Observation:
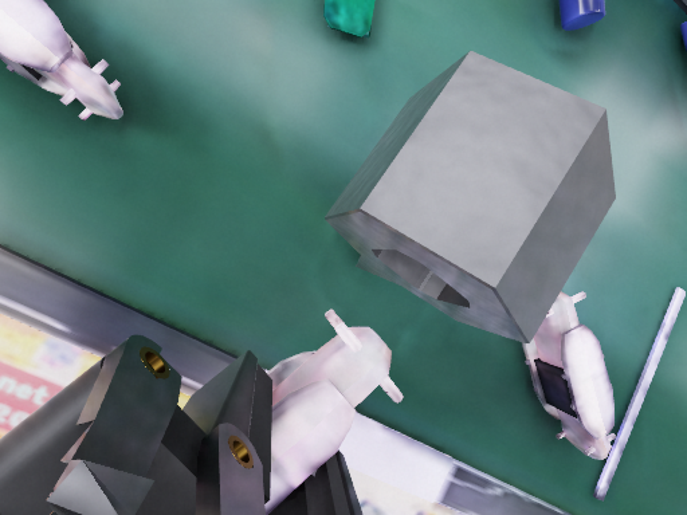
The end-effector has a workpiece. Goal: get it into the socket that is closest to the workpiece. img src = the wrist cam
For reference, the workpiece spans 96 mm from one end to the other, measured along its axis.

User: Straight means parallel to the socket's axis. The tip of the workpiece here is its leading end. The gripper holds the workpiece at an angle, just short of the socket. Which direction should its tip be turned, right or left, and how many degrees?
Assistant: Left, 15.9 degrees
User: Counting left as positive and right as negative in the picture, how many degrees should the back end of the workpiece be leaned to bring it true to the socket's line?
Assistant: -15.9°
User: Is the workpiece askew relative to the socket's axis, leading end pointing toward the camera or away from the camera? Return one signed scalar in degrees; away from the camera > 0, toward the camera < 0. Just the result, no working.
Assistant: 1.4
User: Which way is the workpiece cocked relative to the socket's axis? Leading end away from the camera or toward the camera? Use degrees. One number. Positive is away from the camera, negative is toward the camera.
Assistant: 1.4
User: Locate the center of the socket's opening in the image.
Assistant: [418, 277]
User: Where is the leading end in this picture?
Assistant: [379, 338]
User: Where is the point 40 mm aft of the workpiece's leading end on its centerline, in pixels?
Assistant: [282, 422]
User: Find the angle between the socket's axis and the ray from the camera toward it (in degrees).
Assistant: 78.4°
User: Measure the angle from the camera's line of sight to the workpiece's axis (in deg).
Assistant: 87.1°
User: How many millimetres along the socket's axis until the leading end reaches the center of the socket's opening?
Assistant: 23.9 mm
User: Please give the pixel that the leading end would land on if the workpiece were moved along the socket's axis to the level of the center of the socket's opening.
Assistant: [419, 278]
